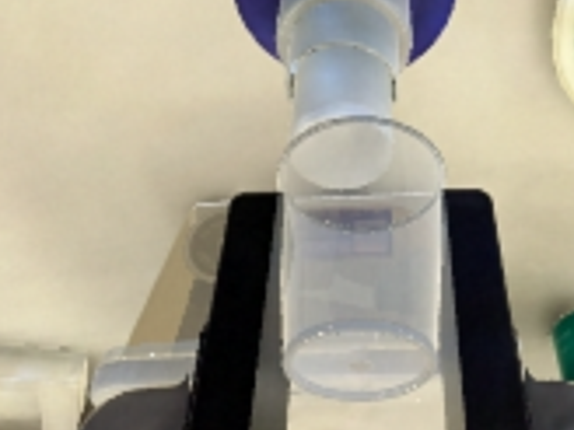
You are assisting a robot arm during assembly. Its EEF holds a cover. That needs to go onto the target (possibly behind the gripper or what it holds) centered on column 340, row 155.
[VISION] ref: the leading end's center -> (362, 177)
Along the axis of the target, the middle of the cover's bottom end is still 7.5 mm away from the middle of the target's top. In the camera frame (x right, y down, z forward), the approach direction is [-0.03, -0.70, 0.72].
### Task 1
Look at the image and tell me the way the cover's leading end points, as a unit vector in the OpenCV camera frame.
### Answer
[-0.02, -0.70, 0.71]
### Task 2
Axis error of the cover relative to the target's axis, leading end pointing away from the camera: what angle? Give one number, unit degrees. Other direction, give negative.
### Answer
0
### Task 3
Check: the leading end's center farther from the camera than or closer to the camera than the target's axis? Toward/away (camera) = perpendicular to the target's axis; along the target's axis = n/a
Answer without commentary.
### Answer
closer
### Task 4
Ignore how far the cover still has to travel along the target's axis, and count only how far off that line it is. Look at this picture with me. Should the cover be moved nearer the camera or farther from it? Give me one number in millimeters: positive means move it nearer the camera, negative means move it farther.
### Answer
-3 mm
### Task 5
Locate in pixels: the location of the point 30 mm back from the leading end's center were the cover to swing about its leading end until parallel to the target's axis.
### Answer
(362, 355)
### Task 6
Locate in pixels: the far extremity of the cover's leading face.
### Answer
(360, 230)
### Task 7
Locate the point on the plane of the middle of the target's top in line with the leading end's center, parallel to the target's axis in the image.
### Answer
(362, 143)
